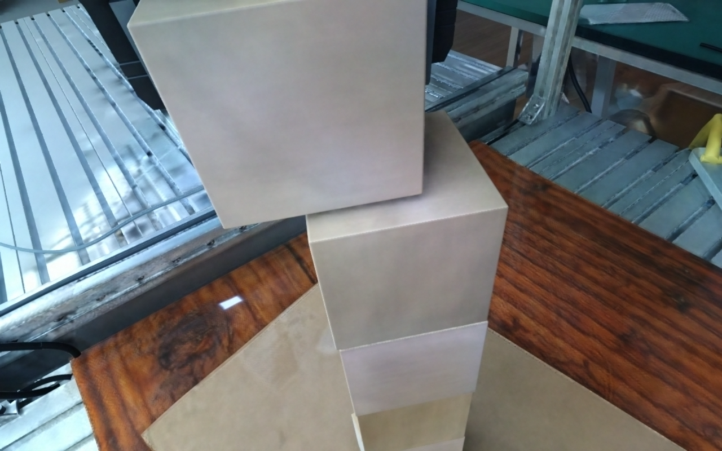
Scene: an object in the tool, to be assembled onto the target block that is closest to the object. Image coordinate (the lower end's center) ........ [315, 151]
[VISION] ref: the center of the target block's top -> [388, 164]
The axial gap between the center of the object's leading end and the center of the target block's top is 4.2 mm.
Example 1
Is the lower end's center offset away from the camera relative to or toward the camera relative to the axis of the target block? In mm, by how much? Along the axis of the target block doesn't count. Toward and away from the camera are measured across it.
away, 7.0 mm
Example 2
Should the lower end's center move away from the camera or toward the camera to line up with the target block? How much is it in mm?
toward, 7.0 mm
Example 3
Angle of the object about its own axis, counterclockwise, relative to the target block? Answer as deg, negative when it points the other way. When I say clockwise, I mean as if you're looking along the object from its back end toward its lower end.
-1
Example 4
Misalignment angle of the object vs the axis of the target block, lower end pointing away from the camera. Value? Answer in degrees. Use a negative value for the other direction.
4
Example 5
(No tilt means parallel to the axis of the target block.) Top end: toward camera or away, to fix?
away
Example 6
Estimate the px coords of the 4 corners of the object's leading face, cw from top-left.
[232, 118], [383, 93], [423, 194], [223, 230]
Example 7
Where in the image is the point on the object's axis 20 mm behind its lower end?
[304, 99]
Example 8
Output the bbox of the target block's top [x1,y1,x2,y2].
[295, 108, 511, 243]
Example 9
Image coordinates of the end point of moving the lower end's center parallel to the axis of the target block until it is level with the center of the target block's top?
[317, 161]
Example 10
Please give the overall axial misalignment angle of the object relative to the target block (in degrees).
4°
